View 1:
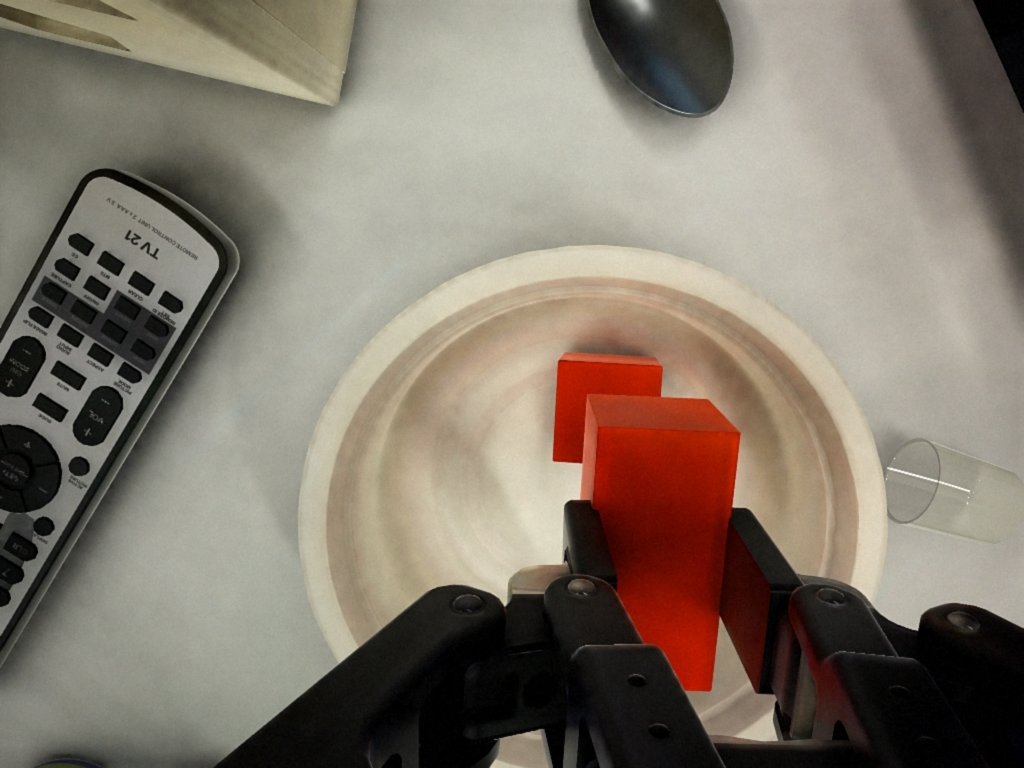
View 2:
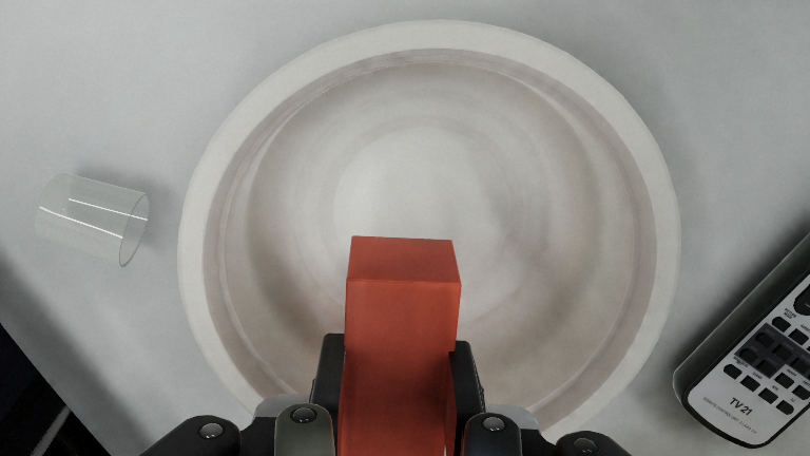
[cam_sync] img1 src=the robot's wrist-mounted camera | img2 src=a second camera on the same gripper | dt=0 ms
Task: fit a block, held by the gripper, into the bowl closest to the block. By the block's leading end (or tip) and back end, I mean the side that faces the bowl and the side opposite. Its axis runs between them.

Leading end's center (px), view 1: (637, 513)
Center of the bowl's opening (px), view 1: (588, 544)
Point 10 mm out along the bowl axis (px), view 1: (591, 560)
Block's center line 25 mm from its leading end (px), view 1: (654, 557)
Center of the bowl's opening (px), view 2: (432, 279)
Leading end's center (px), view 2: (395, 328)
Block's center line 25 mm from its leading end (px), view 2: (396, 374)
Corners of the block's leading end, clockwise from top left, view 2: (351, 234), (452, 239), (435, 412), (344, 409)
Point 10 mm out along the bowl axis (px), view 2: (434, 294)
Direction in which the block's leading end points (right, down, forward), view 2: [-0.02, -0.37, 0.93]
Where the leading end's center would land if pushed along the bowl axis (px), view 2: (395, 314)
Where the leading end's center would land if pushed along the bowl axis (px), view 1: (633, 501)

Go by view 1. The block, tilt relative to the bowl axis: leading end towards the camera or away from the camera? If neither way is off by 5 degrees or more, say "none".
none

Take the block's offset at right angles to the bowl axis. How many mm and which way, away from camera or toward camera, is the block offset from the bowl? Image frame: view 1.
8.9 mm toward the camera.

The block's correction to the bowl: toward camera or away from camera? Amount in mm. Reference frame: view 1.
Away from camera, 8.9 mm.
